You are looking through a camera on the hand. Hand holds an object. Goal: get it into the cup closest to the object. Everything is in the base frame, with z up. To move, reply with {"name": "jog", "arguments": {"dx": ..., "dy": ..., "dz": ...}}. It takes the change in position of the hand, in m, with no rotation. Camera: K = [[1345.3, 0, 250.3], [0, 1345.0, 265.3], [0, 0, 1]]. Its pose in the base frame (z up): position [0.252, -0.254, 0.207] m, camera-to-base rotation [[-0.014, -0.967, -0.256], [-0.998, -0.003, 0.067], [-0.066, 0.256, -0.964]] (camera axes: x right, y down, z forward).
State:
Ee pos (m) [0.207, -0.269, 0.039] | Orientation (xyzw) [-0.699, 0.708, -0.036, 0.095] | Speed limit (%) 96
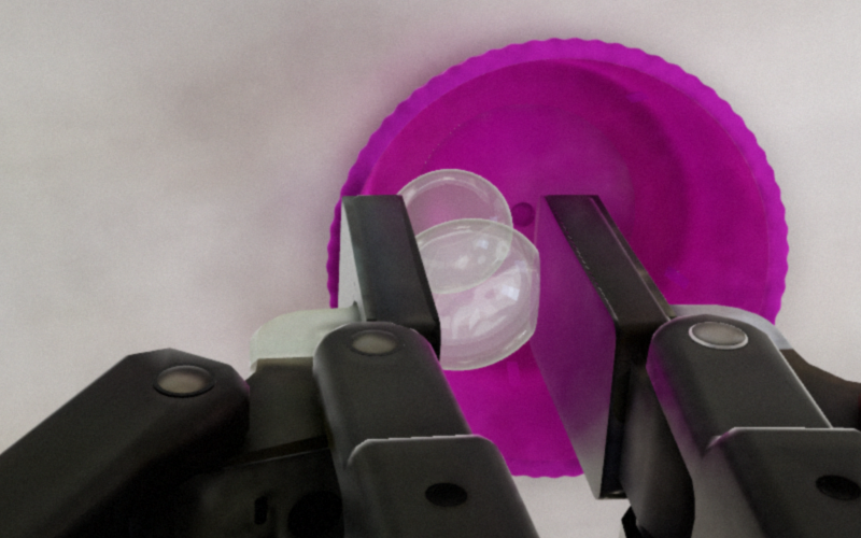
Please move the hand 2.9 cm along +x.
{"name": "jog", "arguments": {"dx": 0.029, "dy": 0.000, "dz": 0.000}}

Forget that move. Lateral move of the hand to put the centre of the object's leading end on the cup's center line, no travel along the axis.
{"name": "jog", "arguments": {"dx": 0.002, "dy": -0.012, "dz": 0.000}}
